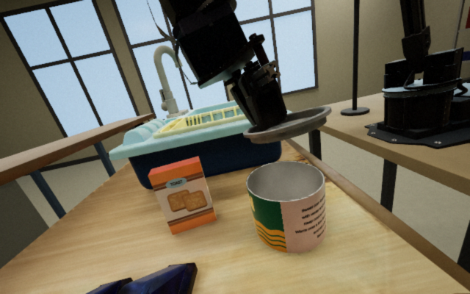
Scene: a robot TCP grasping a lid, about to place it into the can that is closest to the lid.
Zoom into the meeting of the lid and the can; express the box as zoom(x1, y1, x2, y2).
zoom(190, 100, 370, 280)
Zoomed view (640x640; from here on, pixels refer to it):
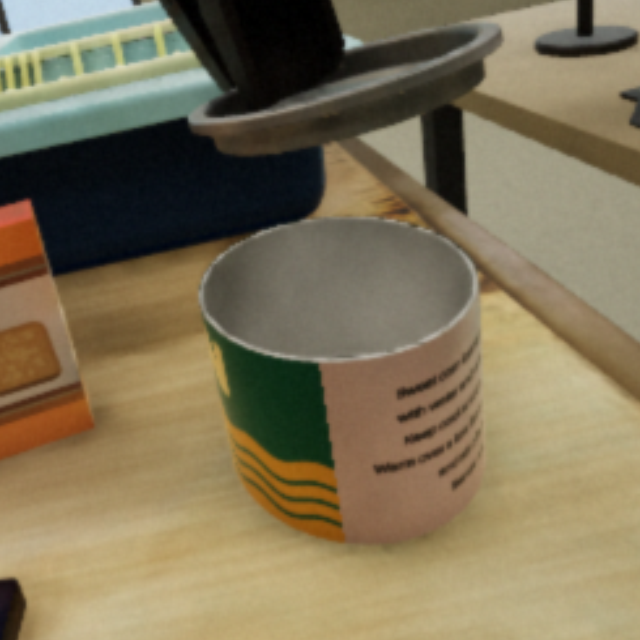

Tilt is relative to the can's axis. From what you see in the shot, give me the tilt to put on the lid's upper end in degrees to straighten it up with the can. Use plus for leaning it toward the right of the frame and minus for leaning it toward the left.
8°

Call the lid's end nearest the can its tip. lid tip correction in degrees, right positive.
-8

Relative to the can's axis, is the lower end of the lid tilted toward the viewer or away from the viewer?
toward

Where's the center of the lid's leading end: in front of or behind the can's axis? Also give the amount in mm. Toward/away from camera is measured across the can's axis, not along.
4.1 mm behind
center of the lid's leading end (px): (342, 108)
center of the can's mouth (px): (329, 275)
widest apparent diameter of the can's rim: 268 px
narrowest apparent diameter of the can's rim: 138 px
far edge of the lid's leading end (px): (338, 88)
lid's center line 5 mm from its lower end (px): (336, 87)
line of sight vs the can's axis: 59°
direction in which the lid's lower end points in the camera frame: [0.32, 0.93, 0.19]
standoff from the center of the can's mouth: 39.9 mm
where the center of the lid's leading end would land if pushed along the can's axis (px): (359, 264)
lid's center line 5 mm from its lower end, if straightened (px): (339, 87)
